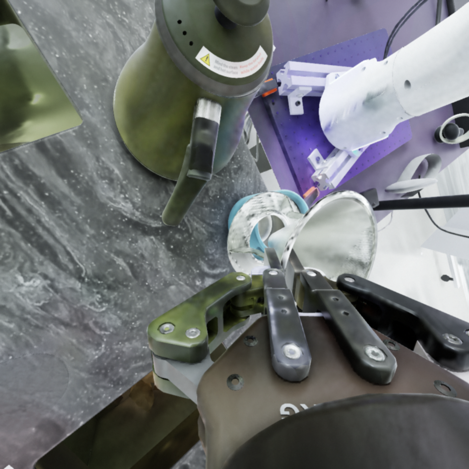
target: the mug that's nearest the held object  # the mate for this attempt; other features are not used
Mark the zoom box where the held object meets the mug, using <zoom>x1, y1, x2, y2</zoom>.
<zoom>140, 160, 350, 370</zoom>
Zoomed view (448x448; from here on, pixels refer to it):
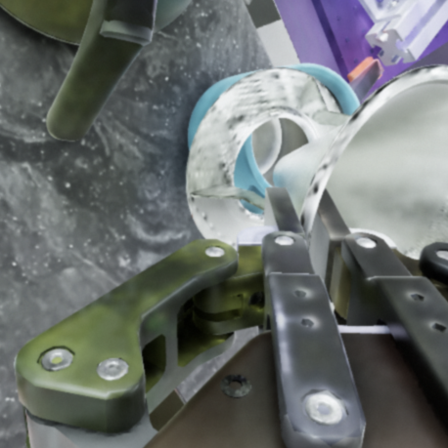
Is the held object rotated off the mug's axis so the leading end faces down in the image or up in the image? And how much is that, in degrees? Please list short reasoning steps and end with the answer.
Leading end at (272, 166)
50 mm back along its center line: (348, 196)
If it were straight, that would be at (339, 173)
The difference has a component of 23.2 px down in the image
At about 2.46 px/mm, that's 23.2 / 2.46 = 9.4 mm
Its back end leans asin(9.4 / 50) = 11° that way, so its leading end points up in the image
So: up, 11 degrees
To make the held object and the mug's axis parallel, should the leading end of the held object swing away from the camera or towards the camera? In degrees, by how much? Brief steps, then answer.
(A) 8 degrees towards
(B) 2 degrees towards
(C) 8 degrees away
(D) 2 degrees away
If it were straight, the held object would be seen about 33° from end-on
It's seen about 41° from end-on
Its back end leans 41 - 33 = 8° away from the camera, so its leading end points towards the camera
So: C
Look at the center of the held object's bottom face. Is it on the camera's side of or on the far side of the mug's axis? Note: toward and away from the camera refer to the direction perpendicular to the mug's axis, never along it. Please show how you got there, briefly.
Leading end at (272, 166), mug at (310, 136)
Gap along the axis ≈ 16.2 mm
Pushed straight on, it lands at (255, 164)
Its miss has a component of 53.3 px towards the camera
Scale that way ≈ 1.56 px/mm
Offset = 53.3 / 1.56 = 34.2 mm
So: camera's side
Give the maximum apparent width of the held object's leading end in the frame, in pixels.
197 px
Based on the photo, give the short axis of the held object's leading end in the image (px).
150 px
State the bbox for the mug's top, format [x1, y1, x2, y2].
[246, 63, 366, 209]
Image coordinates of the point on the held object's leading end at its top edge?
(289, 67)
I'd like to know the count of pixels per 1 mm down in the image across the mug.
1.8
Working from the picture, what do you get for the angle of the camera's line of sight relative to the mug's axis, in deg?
37 degrees
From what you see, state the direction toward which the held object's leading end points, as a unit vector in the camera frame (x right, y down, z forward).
[-0.50, -0.23, 0.84]
